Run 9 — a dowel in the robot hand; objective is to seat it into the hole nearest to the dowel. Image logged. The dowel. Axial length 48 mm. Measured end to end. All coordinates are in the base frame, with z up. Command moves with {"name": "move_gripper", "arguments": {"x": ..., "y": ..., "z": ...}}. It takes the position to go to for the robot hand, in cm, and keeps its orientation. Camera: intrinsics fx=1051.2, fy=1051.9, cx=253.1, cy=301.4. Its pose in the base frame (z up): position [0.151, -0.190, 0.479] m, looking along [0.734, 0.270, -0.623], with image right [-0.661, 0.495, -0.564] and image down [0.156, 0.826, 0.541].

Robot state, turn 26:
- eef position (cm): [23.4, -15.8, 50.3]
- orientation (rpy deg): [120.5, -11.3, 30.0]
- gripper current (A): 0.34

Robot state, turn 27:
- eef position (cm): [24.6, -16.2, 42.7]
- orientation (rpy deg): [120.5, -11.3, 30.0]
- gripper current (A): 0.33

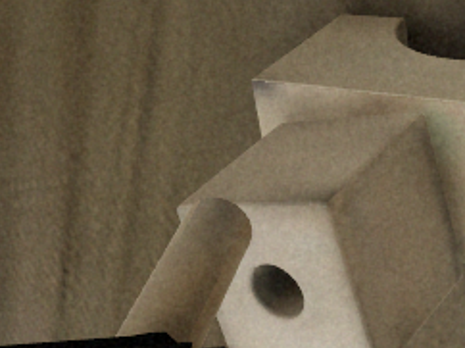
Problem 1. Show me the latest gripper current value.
0.33 A

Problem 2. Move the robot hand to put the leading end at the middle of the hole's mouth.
{"name": "move_gripper", "arguments": {"x": 25.5, "y": -14.6, "z": 41.6}}

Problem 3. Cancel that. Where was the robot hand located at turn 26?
[23.4, -15.8, 50.3]

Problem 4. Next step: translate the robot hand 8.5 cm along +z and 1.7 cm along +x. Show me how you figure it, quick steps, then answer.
Now at [24.6, -16.2, 42.7]
Move by [1.7, 0.0, 8.5]
x: 24.6 + 1.7 = 26.3
y: -16.2 + 0.0 = -16.2
z: 42.7 + 8.5 = 51.2
So: {"name": "move_gripper", "arguments": {"x": 26.3, "y": -16.2, "z": 51.2}}
